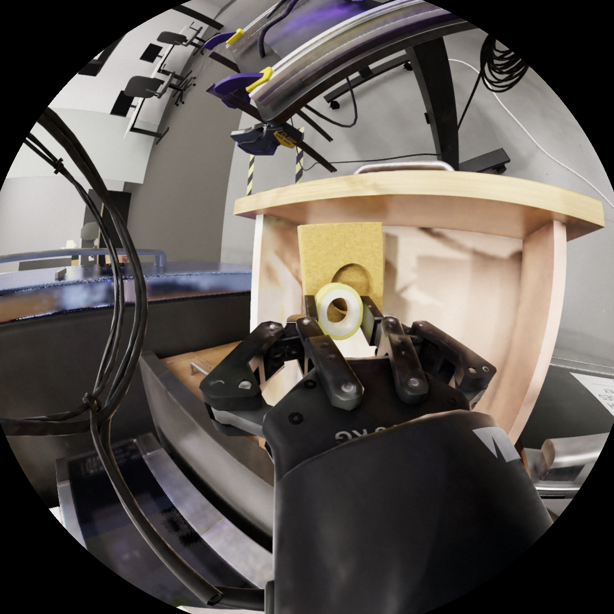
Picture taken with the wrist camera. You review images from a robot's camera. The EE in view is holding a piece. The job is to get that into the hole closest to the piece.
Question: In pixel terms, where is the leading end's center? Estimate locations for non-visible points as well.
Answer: (335, 309)
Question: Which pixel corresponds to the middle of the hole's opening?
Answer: (352, 289)
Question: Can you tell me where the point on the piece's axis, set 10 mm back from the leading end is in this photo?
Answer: (338, 311)
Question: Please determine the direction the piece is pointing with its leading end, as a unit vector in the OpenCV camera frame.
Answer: [-0.06, -0.19, 0.98]
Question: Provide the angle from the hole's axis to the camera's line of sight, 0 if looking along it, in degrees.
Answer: 24
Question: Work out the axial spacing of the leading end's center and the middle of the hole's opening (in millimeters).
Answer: 11.0
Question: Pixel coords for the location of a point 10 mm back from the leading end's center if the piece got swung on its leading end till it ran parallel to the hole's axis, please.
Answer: (338, 313)
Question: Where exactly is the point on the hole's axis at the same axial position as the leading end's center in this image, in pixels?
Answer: (356, 293)
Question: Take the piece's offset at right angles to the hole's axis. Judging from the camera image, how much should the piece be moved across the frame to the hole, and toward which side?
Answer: 16.8 mm toward the right
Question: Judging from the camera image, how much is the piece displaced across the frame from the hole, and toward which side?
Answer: 16.8 mm toward the left
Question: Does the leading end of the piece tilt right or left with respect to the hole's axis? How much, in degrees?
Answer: 4° right
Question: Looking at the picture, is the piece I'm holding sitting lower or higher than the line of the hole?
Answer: lower
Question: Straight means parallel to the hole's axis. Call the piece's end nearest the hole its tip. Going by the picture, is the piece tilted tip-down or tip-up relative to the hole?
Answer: tip-down
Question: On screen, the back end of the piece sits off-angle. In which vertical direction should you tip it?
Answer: Down
